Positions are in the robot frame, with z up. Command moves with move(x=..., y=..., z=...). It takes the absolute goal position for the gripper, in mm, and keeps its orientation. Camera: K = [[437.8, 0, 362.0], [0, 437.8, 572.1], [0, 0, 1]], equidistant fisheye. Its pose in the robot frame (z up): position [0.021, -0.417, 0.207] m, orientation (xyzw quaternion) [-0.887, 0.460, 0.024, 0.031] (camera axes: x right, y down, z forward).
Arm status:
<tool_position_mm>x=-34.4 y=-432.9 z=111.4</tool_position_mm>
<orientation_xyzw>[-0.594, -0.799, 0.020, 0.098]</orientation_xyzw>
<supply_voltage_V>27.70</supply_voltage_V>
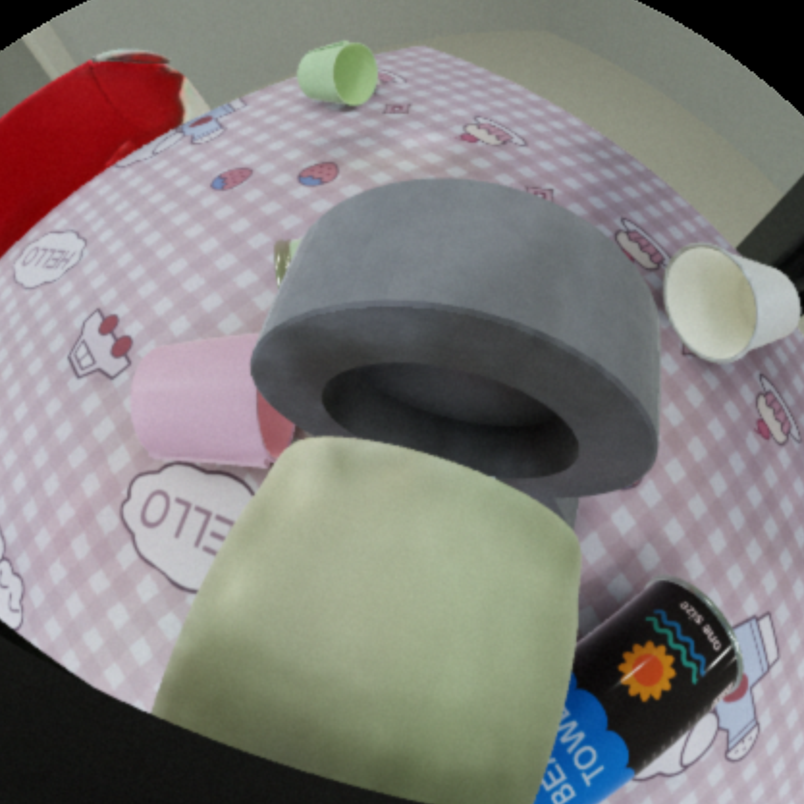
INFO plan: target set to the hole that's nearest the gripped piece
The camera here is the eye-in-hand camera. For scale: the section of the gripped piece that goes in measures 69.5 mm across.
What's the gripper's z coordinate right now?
111.4 mm

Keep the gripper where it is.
move(x=-34.4, y=-432.9, z=111.4)
